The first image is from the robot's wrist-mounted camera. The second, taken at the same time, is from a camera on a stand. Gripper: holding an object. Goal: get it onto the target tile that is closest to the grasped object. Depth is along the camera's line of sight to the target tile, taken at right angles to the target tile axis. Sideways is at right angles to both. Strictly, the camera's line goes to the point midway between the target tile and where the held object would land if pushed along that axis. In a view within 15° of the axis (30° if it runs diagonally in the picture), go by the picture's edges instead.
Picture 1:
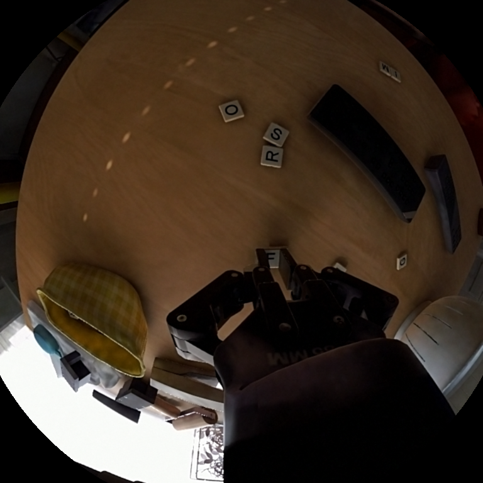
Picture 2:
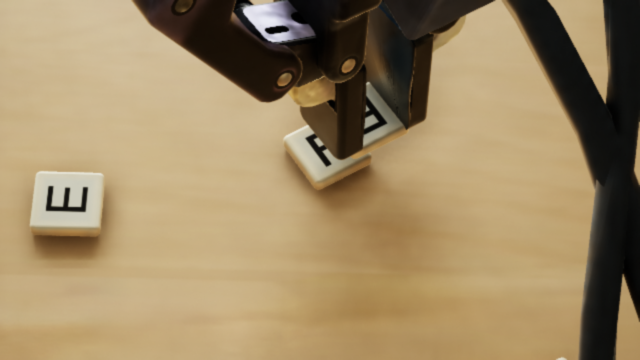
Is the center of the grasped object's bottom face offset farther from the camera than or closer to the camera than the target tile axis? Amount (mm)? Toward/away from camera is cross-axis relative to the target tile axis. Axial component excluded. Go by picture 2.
4.2 mm farther
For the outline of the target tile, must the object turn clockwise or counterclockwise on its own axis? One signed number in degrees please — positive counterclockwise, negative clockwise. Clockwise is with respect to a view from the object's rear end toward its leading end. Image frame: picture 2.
1
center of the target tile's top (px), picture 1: [278, 256]
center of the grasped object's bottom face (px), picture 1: [270, 257]
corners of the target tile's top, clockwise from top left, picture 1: [269, 247], [288, 247], [287, 265], [268, 265]
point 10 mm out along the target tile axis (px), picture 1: [280, 260]
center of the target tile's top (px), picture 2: [327, 146]
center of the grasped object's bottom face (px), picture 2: [363, 123]
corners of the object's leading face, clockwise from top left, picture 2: [316, 113], [373, 86], [410, 133], [353, 162]
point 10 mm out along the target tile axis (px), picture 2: [329, 126]
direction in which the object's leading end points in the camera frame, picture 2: [-0.04, 0.54, 0.84]
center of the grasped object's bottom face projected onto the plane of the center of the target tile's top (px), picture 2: [361, 137]
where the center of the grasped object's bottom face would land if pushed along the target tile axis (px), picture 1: [268, 254]
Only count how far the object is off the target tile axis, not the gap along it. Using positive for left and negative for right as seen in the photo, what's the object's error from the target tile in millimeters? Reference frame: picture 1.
+7.2 mm
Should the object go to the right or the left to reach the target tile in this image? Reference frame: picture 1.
The right
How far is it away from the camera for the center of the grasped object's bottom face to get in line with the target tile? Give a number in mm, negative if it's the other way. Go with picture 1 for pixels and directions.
7.1
